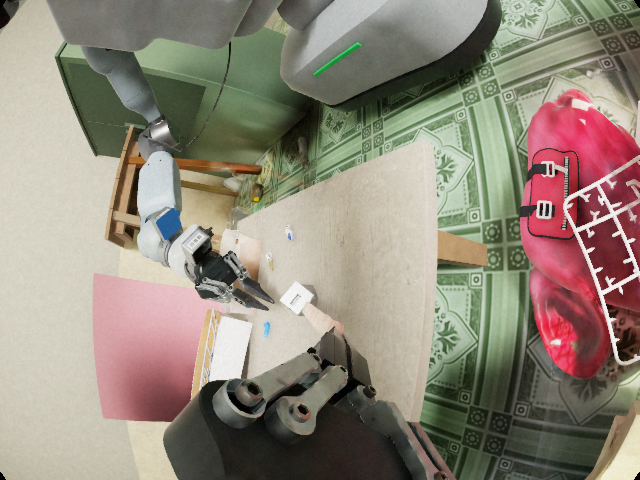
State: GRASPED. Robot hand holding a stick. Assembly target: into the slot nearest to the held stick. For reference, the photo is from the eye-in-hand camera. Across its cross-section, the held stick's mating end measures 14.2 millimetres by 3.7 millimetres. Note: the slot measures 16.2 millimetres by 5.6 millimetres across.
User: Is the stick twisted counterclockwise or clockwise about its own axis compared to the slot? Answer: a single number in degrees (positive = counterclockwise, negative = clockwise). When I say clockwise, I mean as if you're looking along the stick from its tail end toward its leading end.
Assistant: 16
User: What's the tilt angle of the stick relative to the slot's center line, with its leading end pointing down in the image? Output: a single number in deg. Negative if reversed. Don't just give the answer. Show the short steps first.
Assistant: Leading end at [305, 306]
50 mm back along its center line: [310, 311]
If it were straight, that would be at [305, 301]
The difference has a component of 9.6 px down in the image
At about 0.95 px/mm, that's 9.6 / 0.95 = 10.1 mm
Its tail end leans asin(10.1 / 50) = 12° that way, so its leading end points up in the image
Final answer: -12
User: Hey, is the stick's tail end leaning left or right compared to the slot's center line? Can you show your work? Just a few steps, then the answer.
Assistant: Leading end at [305, 306]
50 mm back along its center line: [310, 311]
If it were straight, that would be at [305, 301]
The difference has a component of 4.7 px right
At about 0.96 px/mm, that's 4.7 / 0.96 = 4.9 mm
Its tail end leans asin(4.9 / 50) = 6° that way, so its leading end points left
Final answer: right
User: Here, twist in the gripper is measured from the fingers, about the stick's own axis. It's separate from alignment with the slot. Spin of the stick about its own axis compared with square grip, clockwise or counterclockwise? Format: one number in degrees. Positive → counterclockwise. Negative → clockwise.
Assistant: 14
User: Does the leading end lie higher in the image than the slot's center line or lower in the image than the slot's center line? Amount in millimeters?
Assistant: 8.6 mm lower
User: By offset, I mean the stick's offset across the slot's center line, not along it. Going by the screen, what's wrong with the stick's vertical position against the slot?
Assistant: It's low
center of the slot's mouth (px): [295, 300]
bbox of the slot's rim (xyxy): [289, 293, 301, 306]
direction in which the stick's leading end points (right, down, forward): [-0.15, 0.15, 0.98]
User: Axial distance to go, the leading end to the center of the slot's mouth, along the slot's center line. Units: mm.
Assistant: Unclear from nearly end-on: about 0 to 26 mm. A look from the side would help.
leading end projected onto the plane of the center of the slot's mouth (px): [305, 307]
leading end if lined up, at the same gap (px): [295, 299]
